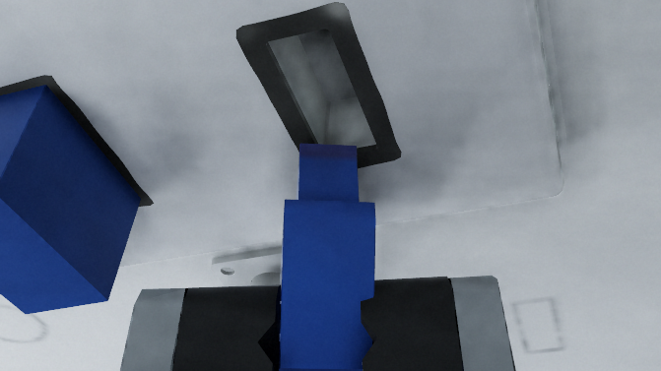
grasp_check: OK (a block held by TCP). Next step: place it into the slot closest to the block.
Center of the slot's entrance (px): (325, 99)
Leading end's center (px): (322, 194)
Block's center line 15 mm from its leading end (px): (322, 296)
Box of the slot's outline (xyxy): [263, 27, 379, 159]
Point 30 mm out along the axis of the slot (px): (303, 328)
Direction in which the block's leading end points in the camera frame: [-0.04, -0.74, 0.67]
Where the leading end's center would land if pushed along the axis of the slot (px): (324, 174)
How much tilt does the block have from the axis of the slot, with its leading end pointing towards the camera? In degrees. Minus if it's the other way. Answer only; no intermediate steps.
0.1
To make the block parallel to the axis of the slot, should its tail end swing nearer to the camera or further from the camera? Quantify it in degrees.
0.1° nearer
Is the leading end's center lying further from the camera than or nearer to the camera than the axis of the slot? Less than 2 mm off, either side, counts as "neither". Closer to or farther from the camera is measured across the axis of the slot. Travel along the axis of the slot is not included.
Further
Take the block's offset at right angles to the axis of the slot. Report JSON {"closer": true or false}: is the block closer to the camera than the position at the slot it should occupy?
{"closer": false}
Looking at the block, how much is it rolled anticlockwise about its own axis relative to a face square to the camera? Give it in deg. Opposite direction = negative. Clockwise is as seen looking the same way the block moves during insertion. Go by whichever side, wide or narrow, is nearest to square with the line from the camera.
-4.4
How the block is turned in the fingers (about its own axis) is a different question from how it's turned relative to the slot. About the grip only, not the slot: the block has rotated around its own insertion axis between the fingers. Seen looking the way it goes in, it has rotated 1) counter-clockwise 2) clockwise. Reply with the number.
2
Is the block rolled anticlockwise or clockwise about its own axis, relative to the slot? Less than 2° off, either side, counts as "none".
Clockwise
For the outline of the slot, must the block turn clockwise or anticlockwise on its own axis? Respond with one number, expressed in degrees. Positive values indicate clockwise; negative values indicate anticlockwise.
-23.6
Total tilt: 4.0°
